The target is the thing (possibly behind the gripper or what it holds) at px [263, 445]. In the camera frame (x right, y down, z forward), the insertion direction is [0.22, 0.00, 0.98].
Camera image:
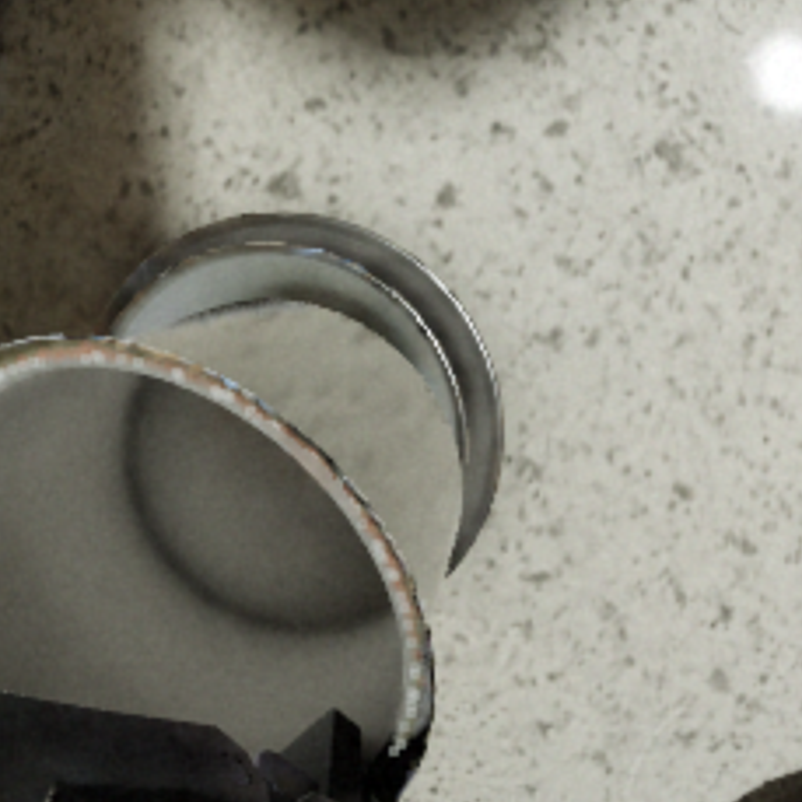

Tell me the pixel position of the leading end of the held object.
(282, 475)

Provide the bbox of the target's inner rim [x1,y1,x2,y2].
[88, 251, 458, 622]

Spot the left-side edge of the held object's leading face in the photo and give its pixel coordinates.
(127, 457)

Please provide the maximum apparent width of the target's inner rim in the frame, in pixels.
379

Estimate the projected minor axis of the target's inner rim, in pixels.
357

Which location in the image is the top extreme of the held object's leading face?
(273, 300)

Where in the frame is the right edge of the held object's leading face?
(460, 491)

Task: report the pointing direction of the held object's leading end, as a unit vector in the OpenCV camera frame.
[0.33, -0.14, 0.93]

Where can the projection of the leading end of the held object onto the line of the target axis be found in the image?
(241, 463)

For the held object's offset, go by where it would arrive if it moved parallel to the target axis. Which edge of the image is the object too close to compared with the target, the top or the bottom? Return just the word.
bottom

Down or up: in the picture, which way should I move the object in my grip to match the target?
up

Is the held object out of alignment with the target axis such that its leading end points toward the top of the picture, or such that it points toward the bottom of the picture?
Up

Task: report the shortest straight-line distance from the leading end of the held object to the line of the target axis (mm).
10.9
